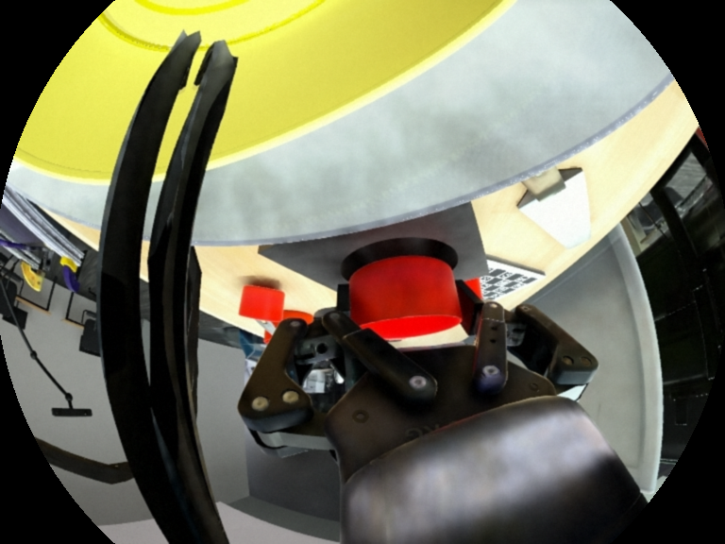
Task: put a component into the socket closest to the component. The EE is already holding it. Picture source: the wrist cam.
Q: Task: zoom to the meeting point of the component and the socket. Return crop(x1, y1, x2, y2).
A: crop(270, 140, 500, 370)
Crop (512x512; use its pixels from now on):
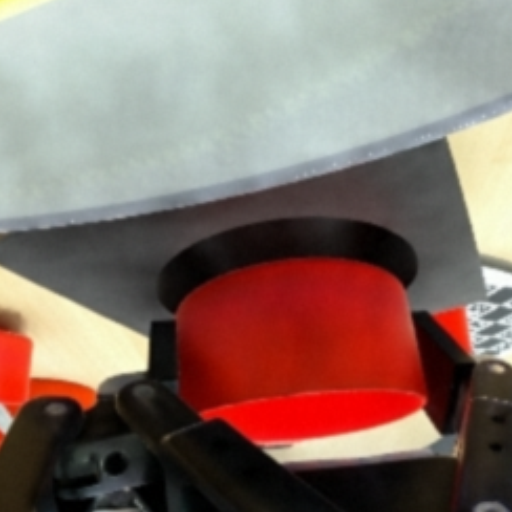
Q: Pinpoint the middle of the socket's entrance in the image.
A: (288, 287)
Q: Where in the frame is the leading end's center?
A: (290, 307)
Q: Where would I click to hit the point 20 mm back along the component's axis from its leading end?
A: (297, 370)
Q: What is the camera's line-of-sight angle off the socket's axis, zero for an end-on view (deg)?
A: 65
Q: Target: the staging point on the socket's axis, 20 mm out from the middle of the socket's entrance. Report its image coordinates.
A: (295, 352)
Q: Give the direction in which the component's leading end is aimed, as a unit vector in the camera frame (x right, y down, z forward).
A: [-0.05, -0.91, 0.41]
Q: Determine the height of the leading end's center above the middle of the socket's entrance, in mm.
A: 2
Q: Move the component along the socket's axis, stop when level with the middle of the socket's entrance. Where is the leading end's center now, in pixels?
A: (289, 300)
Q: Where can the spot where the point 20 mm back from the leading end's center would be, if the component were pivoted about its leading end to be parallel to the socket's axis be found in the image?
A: (296, 370)
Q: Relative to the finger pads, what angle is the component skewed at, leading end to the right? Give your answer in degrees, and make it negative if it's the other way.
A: 0
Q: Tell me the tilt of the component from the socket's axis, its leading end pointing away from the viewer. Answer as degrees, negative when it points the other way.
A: -1
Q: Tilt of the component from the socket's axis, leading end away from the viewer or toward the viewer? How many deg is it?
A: 1° toward
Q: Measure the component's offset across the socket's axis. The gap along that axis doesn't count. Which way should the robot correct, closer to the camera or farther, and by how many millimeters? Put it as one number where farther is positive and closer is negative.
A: -10 mm
